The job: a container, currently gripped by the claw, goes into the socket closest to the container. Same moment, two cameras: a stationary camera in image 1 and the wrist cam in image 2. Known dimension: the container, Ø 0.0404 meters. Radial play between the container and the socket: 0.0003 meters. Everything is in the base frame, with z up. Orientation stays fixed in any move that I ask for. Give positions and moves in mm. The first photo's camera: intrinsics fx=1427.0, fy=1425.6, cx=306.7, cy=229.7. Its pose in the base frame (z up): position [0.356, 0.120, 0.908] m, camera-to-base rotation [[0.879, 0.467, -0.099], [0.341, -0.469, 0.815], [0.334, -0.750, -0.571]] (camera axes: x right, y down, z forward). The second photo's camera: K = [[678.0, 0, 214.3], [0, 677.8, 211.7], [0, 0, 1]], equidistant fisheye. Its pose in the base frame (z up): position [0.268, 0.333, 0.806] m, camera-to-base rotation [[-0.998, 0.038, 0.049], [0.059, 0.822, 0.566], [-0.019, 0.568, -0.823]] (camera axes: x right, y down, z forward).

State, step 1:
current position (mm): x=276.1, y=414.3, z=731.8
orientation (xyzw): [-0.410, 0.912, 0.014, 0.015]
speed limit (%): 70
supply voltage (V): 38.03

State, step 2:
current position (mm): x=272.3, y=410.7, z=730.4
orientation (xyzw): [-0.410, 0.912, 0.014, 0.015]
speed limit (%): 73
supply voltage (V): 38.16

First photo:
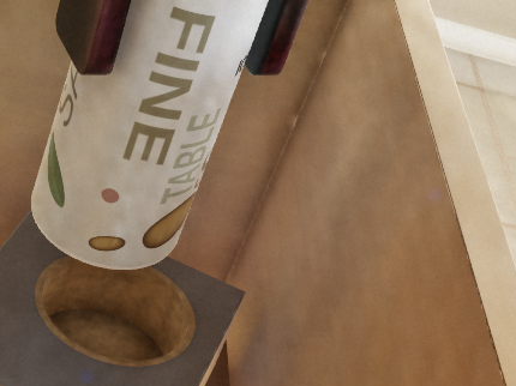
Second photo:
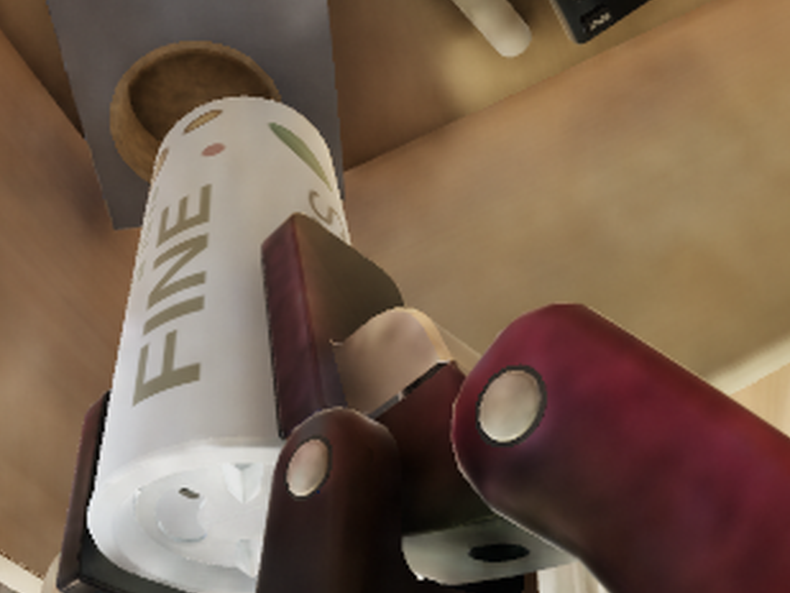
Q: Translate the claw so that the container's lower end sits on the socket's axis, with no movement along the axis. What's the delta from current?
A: x=11.6, y=-1.9, z=0.0
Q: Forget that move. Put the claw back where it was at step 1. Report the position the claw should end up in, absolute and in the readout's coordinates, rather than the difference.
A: x=276.1, y=414.3, z=731.8
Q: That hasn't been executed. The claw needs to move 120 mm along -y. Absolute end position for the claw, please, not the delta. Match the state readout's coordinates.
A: x=272.3, y=290.7, z=730.4
